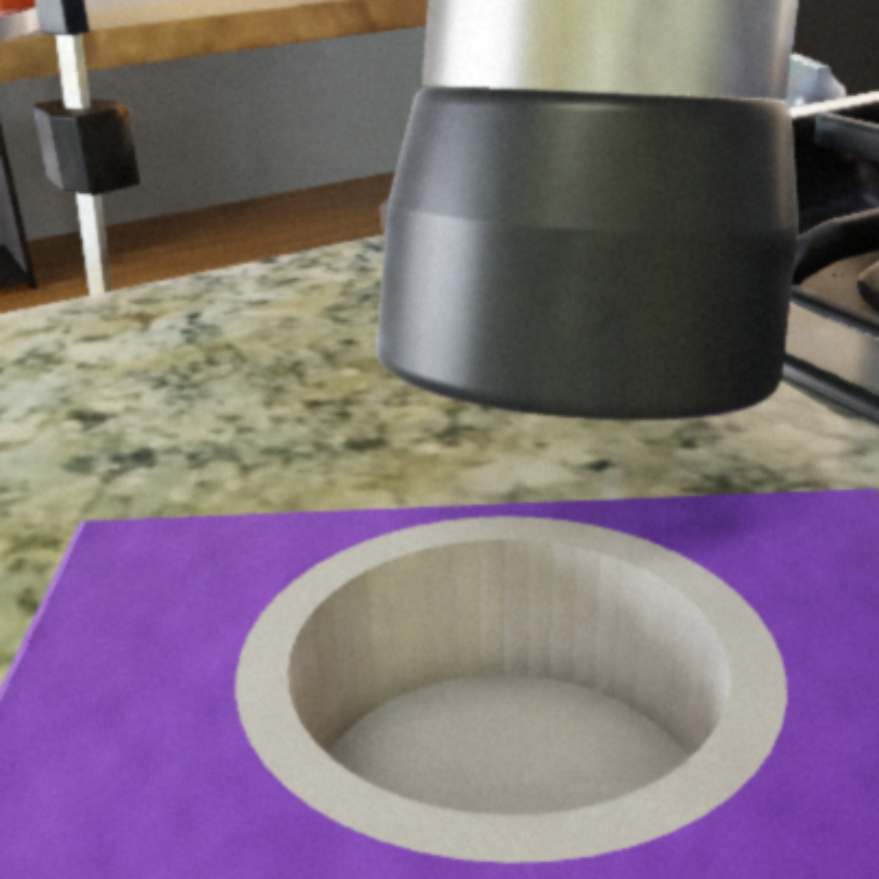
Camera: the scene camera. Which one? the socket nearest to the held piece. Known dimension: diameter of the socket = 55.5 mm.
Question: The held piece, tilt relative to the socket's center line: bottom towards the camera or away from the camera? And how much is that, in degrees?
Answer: 11° towards
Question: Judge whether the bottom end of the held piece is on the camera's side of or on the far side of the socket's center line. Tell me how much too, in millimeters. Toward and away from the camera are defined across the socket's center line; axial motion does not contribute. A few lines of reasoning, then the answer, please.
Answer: Bottom at x=572, y=370, socket at x=504, y=655
Gap along the axis ≈ 29.5 mm
Pushed straight in, it lands at x=568, y=559
Its miss has a component of 96.3 px away from the camera
Scale that way ≈ 4.27 px/mm
Offset = 96.3 / 4.27 = 22.6 mm
So: 22.6 mm to the far side
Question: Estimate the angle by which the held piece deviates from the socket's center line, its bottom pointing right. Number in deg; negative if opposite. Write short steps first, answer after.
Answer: Bottom at x=572, y=370
30 mm back along its center line: x=596, y=129
If it were straight, that would be at x=578, y=136
The difference has a component of 19.6 px right
At about 8.47 px/mm, that's 19.6 / 8.47 = 2.3 mm
Its top leans asin(2.3 / 30) = 4° that way, so its bottom points left
So: -4
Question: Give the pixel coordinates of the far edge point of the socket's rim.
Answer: x=509, y=539
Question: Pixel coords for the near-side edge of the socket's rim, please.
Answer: x=496, y=814
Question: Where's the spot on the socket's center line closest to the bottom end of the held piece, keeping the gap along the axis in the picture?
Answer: x=502, y=451
